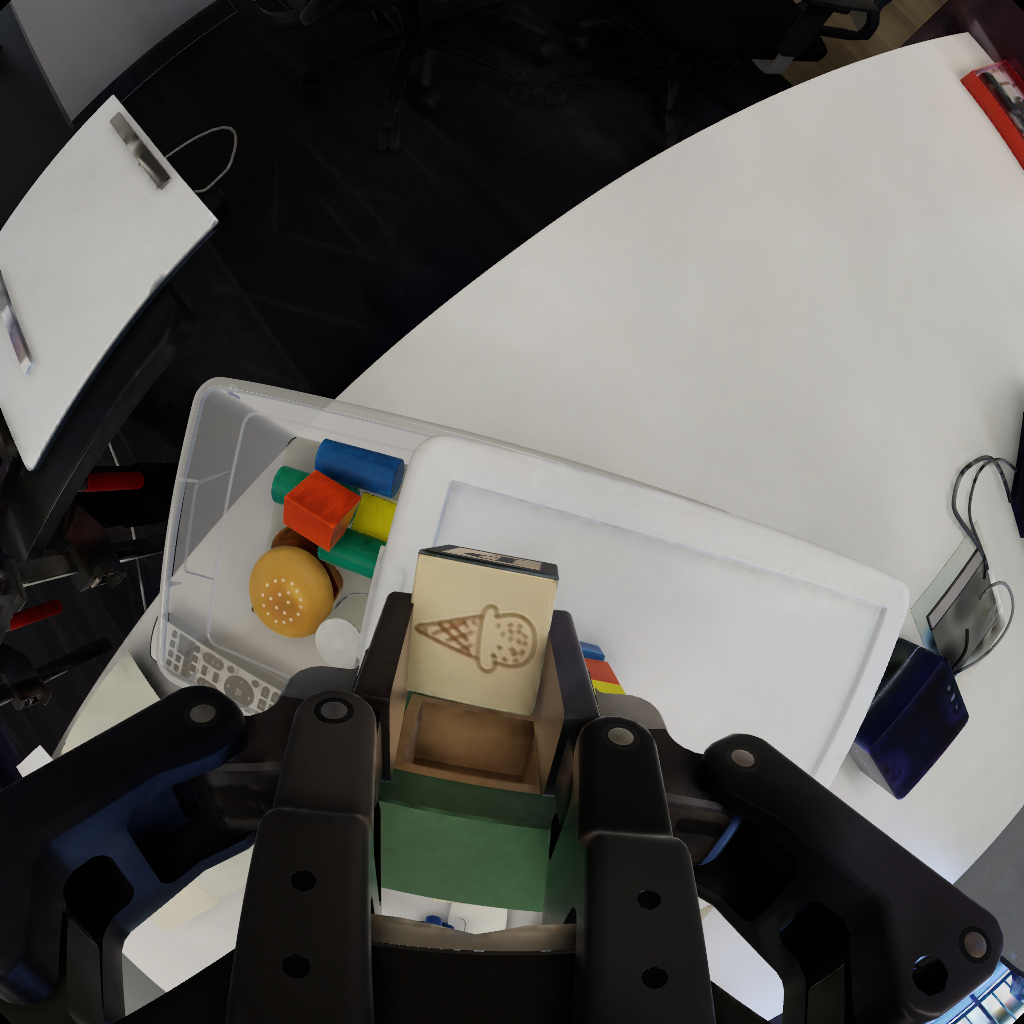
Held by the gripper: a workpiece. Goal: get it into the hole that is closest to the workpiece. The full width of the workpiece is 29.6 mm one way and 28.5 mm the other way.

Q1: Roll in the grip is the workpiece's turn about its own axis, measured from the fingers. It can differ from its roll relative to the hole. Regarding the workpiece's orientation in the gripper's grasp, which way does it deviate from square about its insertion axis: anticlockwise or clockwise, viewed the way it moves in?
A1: Clockwise
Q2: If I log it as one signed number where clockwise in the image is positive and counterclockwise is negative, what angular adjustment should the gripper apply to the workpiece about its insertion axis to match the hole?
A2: -6.7°
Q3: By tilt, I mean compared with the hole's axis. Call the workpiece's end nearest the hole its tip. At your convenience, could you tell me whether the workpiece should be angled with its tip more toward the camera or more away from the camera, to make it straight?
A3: Away
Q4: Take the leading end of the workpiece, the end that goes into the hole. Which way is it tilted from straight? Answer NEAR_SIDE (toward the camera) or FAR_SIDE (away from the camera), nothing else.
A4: NEAR_SIDE
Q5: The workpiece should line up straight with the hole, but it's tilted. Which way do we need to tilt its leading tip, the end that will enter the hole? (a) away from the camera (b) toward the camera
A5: a
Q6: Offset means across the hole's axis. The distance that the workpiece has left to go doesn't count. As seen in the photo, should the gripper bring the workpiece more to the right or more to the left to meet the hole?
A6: It should bring it more to the right.
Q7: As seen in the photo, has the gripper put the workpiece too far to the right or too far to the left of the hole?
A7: It has put it too far to the left.
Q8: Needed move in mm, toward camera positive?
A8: 3.8 mm
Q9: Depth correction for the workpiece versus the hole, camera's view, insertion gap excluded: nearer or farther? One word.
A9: nearer
